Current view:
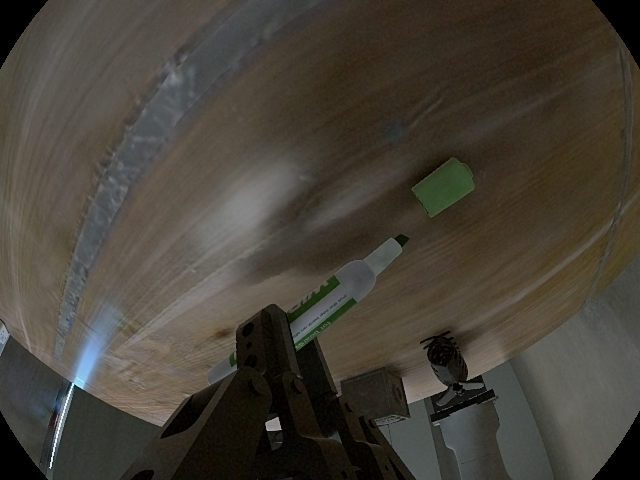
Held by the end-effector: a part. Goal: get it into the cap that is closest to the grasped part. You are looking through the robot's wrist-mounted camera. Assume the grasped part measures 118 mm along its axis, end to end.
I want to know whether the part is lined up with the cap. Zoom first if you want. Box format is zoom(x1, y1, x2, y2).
zoom(320, 160, 450, 290)
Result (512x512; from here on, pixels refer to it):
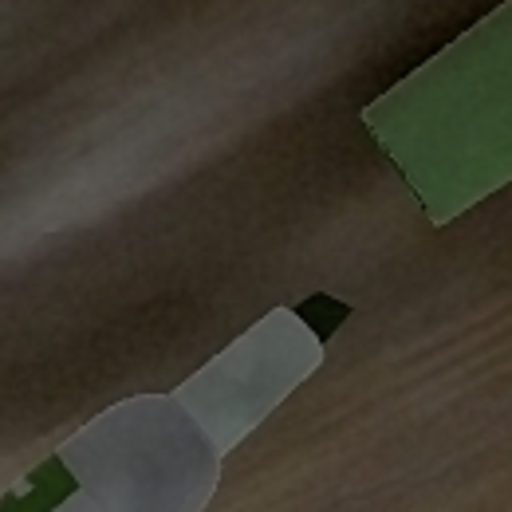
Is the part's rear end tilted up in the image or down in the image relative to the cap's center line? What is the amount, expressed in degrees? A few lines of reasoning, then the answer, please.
Leading end at (347, 299)
30 mm back along its center line: (149, 473)
If it were straight, that would be at (138, 435)
The difference has a component of 33.4 px down in the image
At about 8.56 px/mm, that's 33.4 / 8.56 = 3.9 mm
Its rear end leans asin(3.9 / 30) = 7° that way, so its leading end points up in the image
Final answer: 7° down
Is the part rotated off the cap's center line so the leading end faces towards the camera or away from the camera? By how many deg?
20° away
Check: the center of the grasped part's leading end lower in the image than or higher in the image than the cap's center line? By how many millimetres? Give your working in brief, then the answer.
Leading end at (347, 299), cap at (399, 169)
Gap along the axis ≈ 13.2 mm
Pushed straight in, it lands at (442, 234)
Its miss has a component of 78.0 px down in the image
Scale that way ≈ 8.91 px/mm
Offset = 78.0 / 8.91 = 8.8 mm
Final answer: 8.8 mm lower
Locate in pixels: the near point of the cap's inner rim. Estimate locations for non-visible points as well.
(400, 166)
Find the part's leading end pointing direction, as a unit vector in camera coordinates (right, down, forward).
[0.77, -0.64, 0.00]
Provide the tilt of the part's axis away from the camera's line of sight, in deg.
74
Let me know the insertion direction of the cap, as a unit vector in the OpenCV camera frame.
[0.76, -0.54, -0.36]
